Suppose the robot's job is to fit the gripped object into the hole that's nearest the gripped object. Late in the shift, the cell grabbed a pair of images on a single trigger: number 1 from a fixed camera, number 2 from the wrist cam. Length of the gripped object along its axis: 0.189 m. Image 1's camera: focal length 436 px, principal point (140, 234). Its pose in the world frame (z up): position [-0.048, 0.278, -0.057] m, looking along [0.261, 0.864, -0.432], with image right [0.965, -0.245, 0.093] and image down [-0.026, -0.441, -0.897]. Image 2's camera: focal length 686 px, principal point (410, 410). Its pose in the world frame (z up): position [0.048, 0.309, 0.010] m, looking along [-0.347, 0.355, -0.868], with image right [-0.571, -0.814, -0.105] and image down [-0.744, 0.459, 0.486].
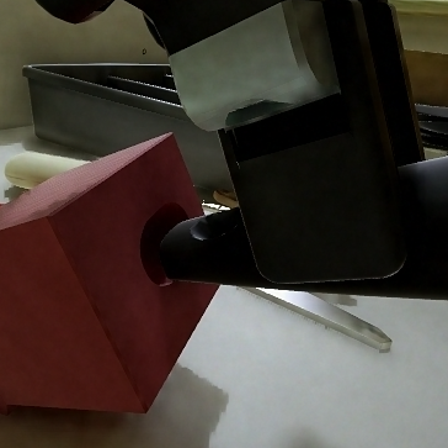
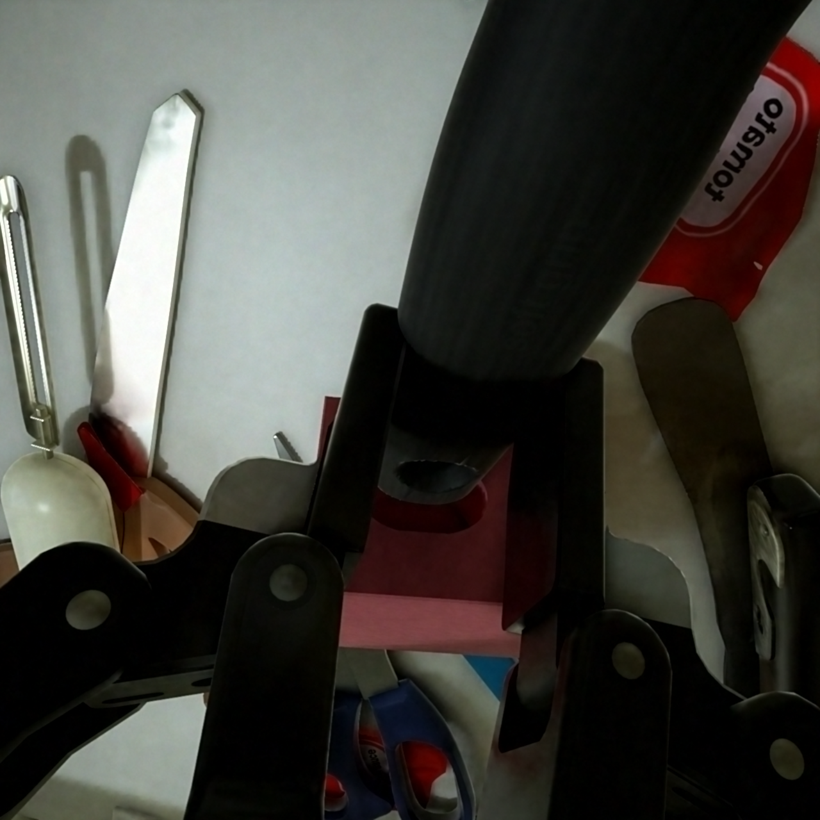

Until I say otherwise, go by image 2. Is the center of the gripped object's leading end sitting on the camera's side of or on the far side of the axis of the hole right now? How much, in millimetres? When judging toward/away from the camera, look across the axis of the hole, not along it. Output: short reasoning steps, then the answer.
Image 2: leading end at (420, 482), hole at (424, 495)
Image 1: leading end at (176, 248), hole at (169, 242)
Let g be the gap along the axis, d the offset away from image 2's camera, and s the offset to the right in image 2
s ≈ -1.4 mm
In image 2 it looks 2.2 mm out along the axis: 0.42 g + 0.91 d + 0.01 s = 2.2
In image 1 it looks 1.4 mm out along the axis: 0.86 g + 0.1 d - 0.51 s = 1.4
Solving: g = 0.5 mm, d = 2.2 mm
Answer: Far side, 2.2 mm
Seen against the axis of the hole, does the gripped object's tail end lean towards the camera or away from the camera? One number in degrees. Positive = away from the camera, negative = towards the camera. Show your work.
Leading end at (420, 482)
50 mm back along its center line: (491, 323)
If it were straight, that would be at (455, 331)
The difference has a component of 16.9 px away from the camera
At about 5.51 px/mm, that's 16.9 / 5.51 = 3.1 mm
Its tail end leans asin(3.1 / 50) = 4° that way, so its leading end points towards the camera
Answer: 4
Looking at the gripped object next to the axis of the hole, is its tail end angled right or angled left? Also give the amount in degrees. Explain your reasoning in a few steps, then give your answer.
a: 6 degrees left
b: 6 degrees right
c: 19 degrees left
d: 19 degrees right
Leading end at (420, 482)
50 mm back along its center line: (491, 323)
If it were straight, that would be at (455, 331)
The difference has a component of 34.2 px right
At about 7.06 px/mm, that's 34.2 / 7.06 = 4.8 mm
Its tail end leans asin(4.8 / 50) = 6° that way, so its leading end points left
Answer: b
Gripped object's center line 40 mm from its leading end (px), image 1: (360, 232)
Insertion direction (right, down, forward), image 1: [-0.80, 0.18, 0.57]
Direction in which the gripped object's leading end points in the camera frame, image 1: [-0.77, 0.09, 0.64]
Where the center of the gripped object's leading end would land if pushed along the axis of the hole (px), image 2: (420, 483)
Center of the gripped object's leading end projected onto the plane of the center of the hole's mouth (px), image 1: (174, 249)
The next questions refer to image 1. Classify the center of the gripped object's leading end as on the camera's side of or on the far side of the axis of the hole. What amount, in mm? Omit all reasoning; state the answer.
Far side, 1.9 mm
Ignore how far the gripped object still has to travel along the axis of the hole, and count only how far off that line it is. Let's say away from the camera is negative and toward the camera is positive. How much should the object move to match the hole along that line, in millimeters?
+1.9 mm
